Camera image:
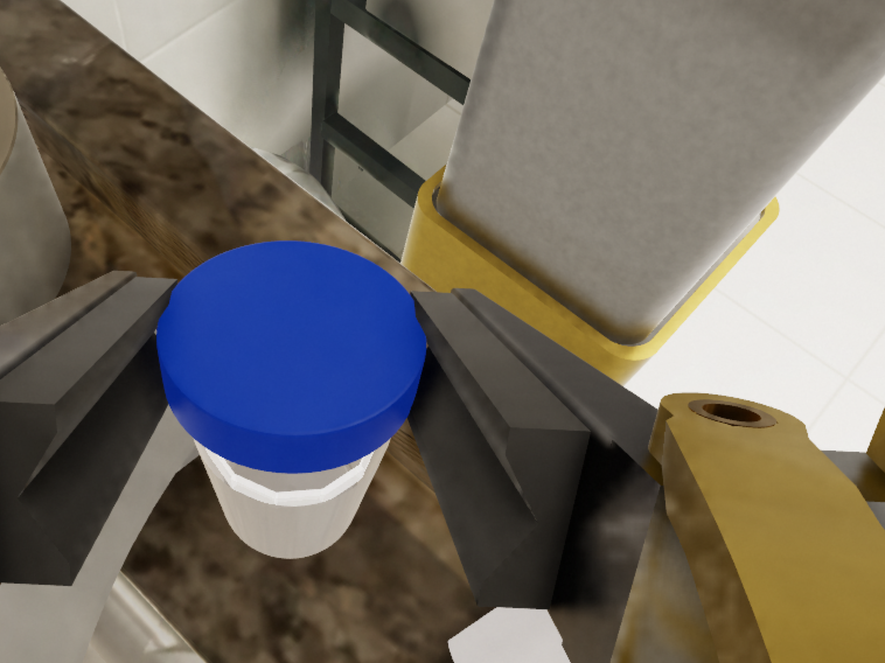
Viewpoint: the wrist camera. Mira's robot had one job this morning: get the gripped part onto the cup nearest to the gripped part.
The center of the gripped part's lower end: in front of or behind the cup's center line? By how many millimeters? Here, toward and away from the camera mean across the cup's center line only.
In front, 3 mm
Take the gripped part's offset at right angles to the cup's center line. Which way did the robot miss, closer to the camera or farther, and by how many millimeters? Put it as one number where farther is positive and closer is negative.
-3 mm
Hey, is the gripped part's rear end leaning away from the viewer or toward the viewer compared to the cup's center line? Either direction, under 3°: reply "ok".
Away
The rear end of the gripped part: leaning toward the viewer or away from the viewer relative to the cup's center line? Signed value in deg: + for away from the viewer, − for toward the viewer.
+12.4
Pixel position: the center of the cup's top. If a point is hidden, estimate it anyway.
[292, 412]
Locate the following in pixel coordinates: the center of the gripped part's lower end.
[290, 367]
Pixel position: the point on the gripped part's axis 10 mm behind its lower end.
[292, 327]
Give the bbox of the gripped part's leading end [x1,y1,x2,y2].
[163, 281, 417, 473]
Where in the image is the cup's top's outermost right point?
[383, 415]
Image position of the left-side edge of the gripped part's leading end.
[163, 362]
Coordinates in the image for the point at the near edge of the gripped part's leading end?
[287, 473]
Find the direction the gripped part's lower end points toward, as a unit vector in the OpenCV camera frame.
[-0.04, 0.57, 0.82]
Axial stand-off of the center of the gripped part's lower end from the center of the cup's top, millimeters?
26 mm
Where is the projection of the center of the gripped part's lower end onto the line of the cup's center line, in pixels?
[294, 350]
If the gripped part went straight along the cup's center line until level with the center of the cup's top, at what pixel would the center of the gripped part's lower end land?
[289, 426]
